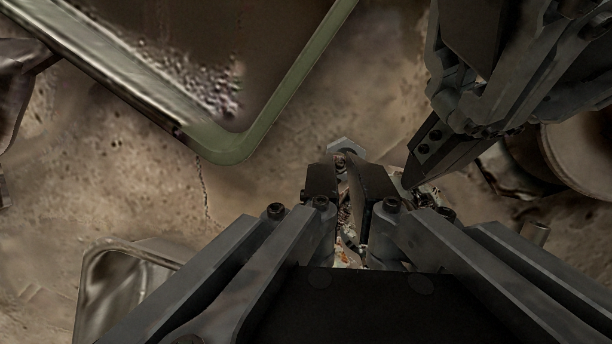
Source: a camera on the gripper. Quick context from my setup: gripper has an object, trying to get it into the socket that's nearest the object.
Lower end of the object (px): x=336, y=163
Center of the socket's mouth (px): x=345, y=160
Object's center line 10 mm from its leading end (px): x=339, y=164
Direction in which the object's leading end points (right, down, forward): [-0.02, -0.12, 0.99]
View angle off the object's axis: 9.9 degrees
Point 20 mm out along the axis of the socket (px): x=349, y=166
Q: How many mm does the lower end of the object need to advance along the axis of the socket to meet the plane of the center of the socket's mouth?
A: Can't tell exactly from nearly end-on: roughly 10 to 27 mm. A look from the side would settle it.
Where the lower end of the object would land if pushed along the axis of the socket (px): x=334, y=158
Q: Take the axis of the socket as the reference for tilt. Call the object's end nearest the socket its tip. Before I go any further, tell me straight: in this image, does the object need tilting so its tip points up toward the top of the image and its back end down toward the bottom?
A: Yes
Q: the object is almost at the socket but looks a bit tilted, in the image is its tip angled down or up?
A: its tip is angled down.
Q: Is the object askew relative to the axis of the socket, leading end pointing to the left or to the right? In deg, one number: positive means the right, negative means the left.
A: -4.3
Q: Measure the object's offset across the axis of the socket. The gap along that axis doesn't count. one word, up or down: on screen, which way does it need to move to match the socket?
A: down
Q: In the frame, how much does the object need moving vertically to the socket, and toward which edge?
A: 1.6 mm, toward the bottom edge
